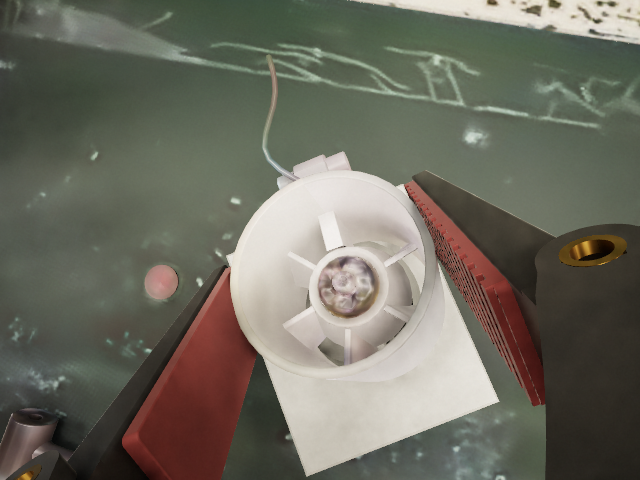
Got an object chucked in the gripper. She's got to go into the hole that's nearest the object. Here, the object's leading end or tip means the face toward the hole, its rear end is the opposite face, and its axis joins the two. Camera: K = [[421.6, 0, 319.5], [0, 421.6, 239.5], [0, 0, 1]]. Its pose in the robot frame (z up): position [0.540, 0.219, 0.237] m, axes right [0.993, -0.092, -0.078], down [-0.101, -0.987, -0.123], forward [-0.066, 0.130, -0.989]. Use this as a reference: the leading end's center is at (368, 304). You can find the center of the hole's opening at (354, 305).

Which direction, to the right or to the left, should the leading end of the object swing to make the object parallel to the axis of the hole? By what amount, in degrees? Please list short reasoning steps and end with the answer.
Leading end at (368, 304)
50 mm back along its center line: (330, 270)
If it were straight, that would be at (375, 310)
The difference has a component of 45.0 px to the left
At about 3.73 px/mm, that's 45.0 / 3.73 = 12.1 mm
Its rear end leans asin(12.1 / 50) = 14° that way, so its leading end points to the right
Final answer: left, 14 degrees
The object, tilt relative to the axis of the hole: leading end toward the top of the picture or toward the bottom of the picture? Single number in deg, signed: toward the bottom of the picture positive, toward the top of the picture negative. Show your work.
Leading end at (368, 304)
50 mm back along its center line: (330, 270)
If it were straight, that would be at (375, 310)
The difference has a component of 39.5 px toward the top of the picture
At about 3.74 px/mm, that's 39.5 / 3.74 = 10.6 mm
Its rear end leans asin(10.6 / 50) = 12° that way, so its leading end points toward the bottom of the picture
Final answer: 12
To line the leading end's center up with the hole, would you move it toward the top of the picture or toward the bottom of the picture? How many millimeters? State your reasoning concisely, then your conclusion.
Leading end at (368, 304), hole at (354, 305)
Gap along the axis ≈ 21.0 mm
Pushed straight in, it lands at (367, 303)
Its miss has a component of 2.0 px toward the top of the picture
Scale that way ≈ 2.35 px/mm
Offset = 2.0 / 2.35 = 0.9 mm
Final answer: down, 0.9 mm
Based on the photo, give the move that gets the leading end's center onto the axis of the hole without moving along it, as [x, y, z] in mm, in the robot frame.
[-5.5, -0.3, 0.0]
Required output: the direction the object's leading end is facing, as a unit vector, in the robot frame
[0.22, -0.23, -0.95]
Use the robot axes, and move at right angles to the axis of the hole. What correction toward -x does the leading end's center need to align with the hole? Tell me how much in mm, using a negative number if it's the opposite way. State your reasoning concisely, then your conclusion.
Move to the right ≈ -5.5 mm, along [1.00, -0.09, 0.00]
Move toward the bottom of the picture ≈ 0.8 mm, along [-0.09, -1.00, 0.00]
x: -5.5 × 1.0 + 0.8 × -0.09 = -5.6 mm
Final answer: 5.6
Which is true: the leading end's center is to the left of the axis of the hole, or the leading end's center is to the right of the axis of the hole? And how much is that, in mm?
right, 5.5 mm
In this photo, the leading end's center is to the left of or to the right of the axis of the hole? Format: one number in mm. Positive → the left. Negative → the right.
-5.5
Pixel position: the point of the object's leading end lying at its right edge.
(445, 301)
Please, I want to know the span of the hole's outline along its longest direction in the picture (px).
135 px
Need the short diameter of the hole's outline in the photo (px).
132 px
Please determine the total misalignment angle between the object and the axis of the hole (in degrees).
19 degrees
